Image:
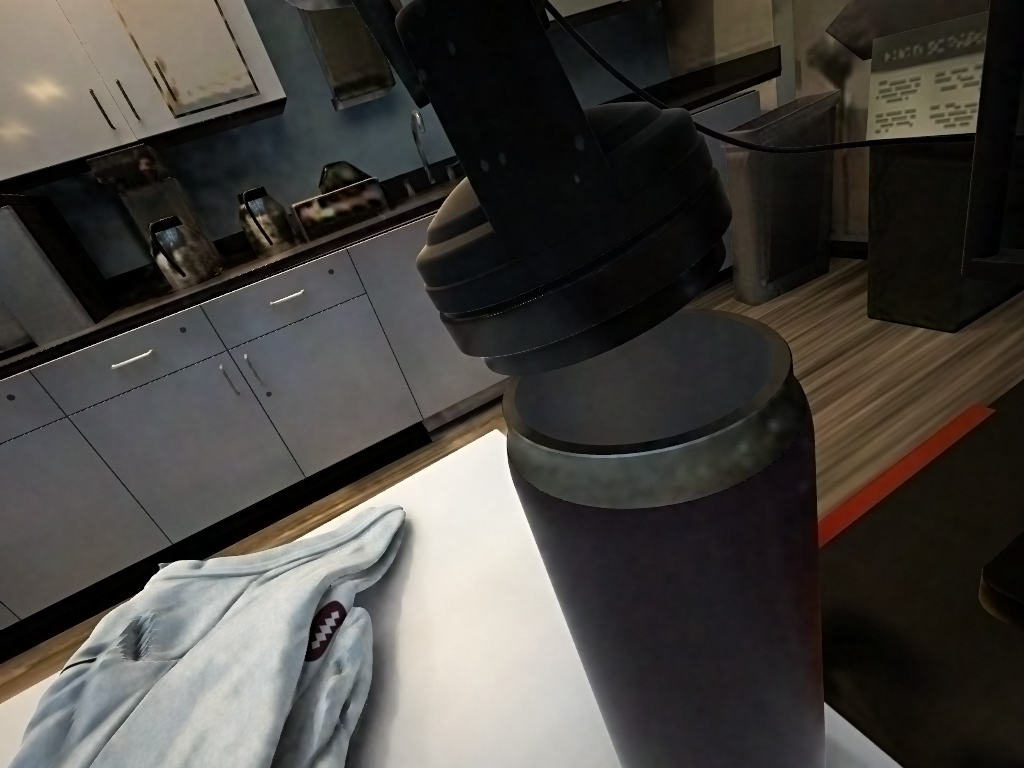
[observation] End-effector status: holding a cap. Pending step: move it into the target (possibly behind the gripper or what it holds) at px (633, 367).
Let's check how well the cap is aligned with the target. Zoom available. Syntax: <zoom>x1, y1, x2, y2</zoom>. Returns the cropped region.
<zoom>390, 0, 1020, 630</zoom>
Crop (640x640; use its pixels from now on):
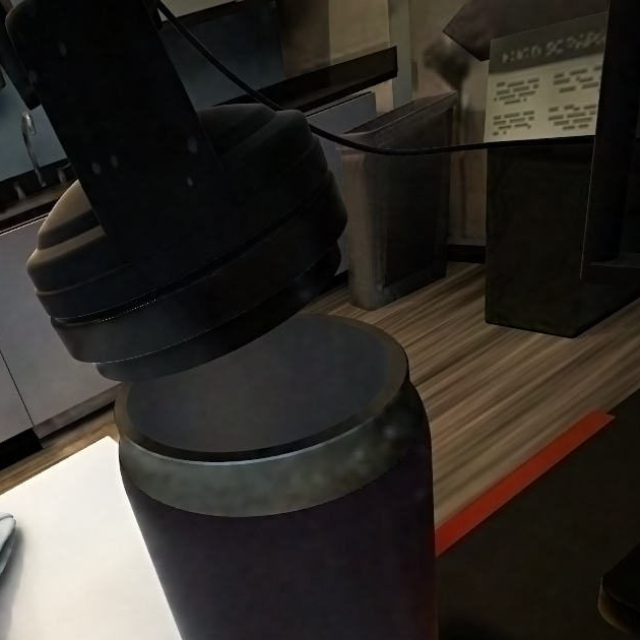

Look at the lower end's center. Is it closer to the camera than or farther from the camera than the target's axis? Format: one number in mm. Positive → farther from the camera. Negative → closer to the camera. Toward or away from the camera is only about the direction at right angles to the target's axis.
5

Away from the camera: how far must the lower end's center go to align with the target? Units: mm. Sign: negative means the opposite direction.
-5

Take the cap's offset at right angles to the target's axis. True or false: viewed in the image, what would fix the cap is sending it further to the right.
True

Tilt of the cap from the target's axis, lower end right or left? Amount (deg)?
11.5 deg right

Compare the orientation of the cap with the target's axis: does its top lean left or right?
Left

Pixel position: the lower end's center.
[207, 304]

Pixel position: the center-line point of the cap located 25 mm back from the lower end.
[166, 219]

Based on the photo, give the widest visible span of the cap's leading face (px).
270

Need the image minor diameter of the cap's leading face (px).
87

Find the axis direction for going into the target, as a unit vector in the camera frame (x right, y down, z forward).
[0.29, 0.85, 0.44]

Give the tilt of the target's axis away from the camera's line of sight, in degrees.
61.9

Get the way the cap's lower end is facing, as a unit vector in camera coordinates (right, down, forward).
[0.47, 0.79, 0.38]

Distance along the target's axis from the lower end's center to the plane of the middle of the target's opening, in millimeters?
20 mm

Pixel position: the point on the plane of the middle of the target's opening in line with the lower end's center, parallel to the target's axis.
[223, 370]

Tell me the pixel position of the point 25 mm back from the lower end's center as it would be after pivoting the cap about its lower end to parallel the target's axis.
[185, 211]

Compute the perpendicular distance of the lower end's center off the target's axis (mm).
8
